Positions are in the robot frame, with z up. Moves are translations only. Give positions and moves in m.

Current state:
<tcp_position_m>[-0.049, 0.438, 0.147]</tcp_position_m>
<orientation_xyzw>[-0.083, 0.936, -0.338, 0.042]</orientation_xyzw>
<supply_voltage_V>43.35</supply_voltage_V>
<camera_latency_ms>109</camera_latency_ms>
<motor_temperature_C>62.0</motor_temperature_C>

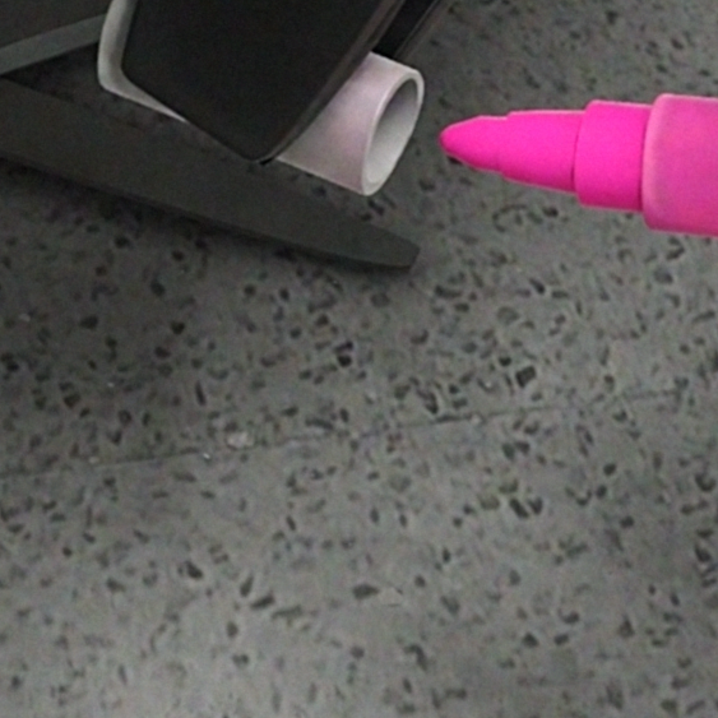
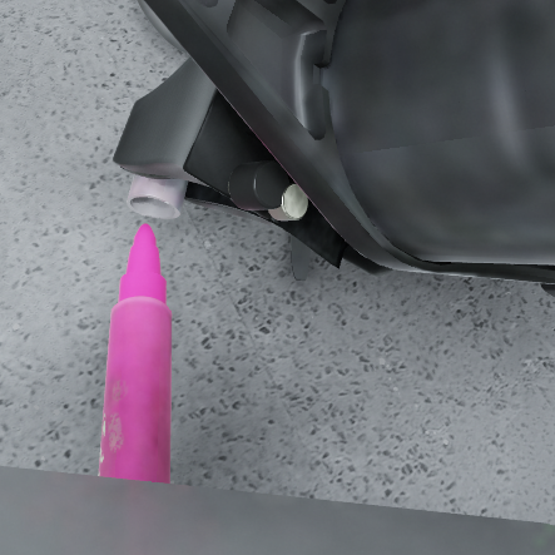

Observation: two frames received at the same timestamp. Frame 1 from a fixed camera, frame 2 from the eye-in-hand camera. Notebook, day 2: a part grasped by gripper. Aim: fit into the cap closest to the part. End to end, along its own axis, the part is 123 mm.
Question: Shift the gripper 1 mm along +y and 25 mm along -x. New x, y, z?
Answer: [-0.074, 0.439, 0.147]
